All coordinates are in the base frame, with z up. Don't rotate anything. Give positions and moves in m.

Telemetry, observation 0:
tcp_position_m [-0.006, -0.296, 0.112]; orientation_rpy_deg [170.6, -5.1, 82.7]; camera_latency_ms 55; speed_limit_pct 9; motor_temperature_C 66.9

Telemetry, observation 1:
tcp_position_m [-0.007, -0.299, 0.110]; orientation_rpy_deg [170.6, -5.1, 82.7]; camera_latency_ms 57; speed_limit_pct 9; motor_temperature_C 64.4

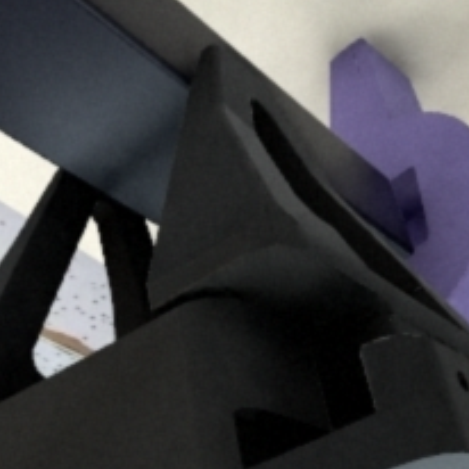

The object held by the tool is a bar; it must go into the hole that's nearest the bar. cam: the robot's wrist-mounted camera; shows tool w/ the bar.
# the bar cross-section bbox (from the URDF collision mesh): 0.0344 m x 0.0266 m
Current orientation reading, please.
[170.6, -5.1, 82.7]
